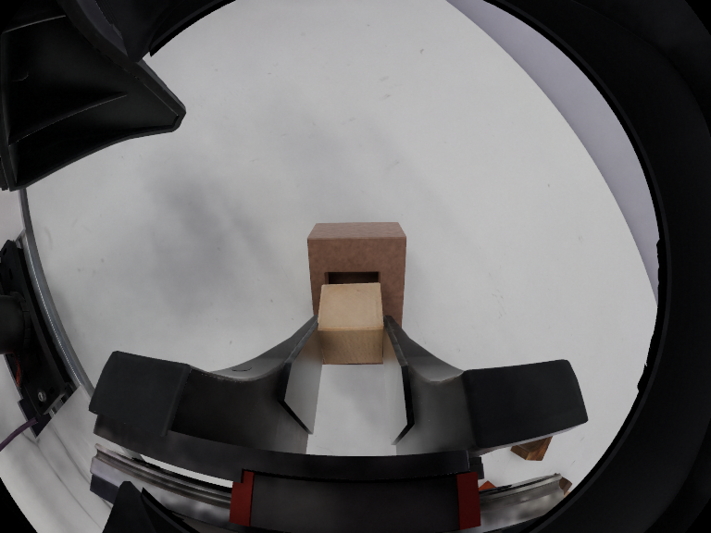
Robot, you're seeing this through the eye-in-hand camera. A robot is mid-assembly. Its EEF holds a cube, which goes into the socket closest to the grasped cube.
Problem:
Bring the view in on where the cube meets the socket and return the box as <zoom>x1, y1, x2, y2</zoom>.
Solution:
<zoom>270, 210, 420, 360</zoom>
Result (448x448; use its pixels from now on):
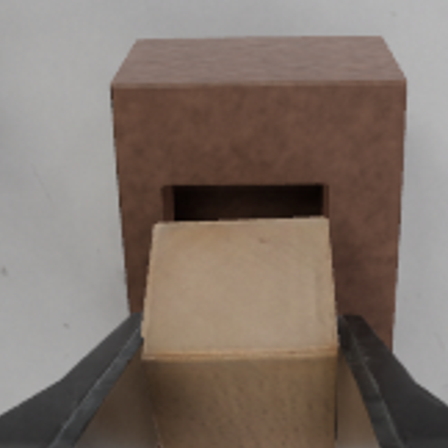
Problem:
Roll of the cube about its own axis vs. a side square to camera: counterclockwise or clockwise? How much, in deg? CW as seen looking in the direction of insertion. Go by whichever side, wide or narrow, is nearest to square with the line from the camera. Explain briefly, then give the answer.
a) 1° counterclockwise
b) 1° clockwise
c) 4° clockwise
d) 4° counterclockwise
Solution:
Across its leading end, its midline runs from [164, 279] to [327, 273]
Square to the camera, that would run from [163, 275] to [327, 277]
So it's rolled about 4° counterclockwise
Final answer: d
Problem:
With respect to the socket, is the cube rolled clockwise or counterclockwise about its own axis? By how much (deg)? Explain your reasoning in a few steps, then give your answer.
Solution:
Across its leading end, its midline runs from [164, 279] to [327, 273]
Matched to the socket, that would run from [163, 277] to [327, 275]
So it's rolled about 2° counterclockwise
Final answer: Counterclockwise, 2°
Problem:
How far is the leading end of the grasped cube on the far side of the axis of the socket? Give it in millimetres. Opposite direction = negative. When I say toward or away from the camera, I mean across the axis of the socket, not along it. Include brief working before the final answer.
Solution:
Leading end at [245, 276], socket at [246, 258]
Gap along the axis ≈ 11.0 mm
Pushed straight in, it lands at [246, 249]
Its miss has a component of 9.0 px toward the camera
Scale that way ≈ 4.51 px/mm
Offset = 9.0 / 4.51 = 2.0 mm
Final answer: -2.0
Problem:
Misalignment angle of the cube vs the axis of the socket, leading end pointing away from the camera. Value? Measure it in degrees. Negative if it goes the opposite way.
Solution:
-19
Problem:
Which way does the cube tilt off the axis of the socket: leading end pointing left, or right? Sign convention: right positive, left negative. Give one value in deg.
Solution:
-1
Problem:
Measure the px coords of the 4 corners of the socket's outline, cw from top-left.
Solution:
[161, 185], [329, 183], [326, 325], [170, 327]
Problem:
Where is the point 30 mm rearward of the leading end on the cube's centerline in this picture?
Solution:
[243, 412]
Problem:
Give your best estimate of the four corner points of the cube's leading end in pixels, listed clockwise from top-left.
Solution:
[153, 221], [327, 214], [326, 325], [173, 330]
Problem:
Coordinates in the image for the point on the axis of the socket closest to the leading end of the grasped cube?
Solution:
[245, 286]
